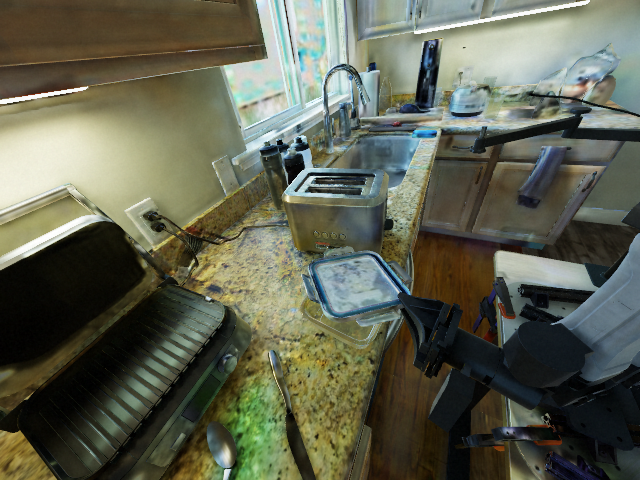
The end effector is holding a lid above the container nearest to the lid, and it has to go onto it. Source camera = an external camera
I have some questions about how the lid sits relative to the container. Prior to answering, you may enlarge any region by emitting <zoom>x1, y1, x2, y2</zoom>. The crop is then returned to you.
<zoom>270, 210, 440, 380</zoom>
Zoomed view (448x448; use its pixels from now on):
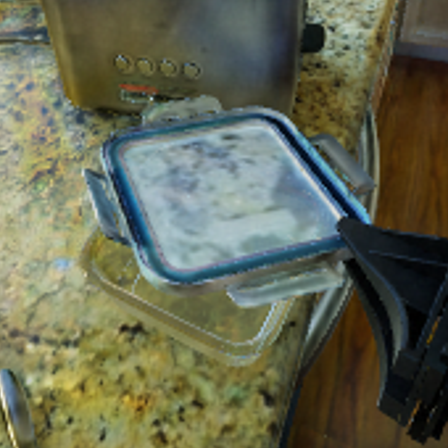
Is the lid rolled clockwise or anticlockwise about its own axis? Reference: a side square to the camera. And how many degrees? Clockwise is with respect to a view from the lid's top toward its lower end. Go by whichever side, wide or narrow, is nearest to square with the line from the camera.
Anticlockwise, 27°
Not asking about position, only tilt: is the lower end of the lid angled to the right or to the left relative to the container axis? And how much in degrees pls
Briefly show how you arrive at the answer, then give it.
Lower end at [224, 191]
20 mm back along its center line: [226, 172]
If it were straight, that would be at [223, 174]
The difference has a component of 3.1 px to the right
At about 1.31 px/mm, that's 3.1 / 1.31 = 2.4 mm
Its top leans asin(2.4 / 20) = 7° that way, so its lower end points to the left
Final answer: Left, 7°
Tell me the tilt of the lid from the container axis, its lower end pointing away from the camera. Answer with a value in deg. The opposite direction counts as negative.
-8
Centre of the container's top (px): [205, 230]
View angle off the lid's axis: 48°
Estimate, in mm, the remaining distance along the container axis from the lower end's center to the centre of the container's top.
Can't tell exactly from this far: about 11 to 62 mm. A closer look would settle it.
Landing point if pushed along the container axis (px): [225, 210]
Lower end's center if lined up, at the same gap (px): [203, 212]
